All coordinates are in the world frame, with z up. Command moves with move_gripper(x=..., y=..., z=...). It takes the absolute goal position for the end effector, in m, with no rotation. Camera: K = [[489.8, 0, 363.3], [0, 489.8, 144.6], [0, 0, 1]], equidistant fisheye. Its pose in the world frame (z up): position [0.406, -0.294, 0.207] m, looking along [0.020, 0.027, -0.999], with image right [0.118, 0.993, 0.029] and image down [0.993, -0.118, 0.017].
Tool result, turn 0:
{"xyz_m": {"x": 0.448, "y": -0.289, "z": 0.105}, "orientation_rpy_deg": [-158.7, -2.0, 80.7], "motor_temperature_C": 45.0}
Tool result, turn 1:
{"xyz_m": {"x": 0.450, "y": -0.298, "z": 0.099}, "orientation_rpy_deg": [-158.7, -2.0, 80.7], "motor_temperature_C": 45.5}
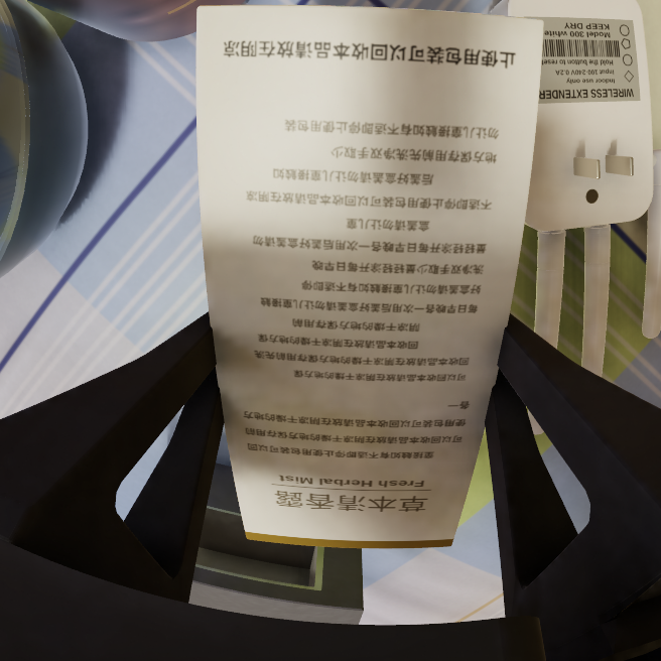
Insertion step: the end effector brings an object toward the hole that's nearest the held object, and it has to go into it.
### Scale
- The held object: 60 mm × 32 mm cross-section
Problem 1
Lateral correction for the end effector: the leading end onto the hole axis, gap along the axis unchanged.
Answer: move_gripper(x=0.440, y=-0.332, z=0.082)
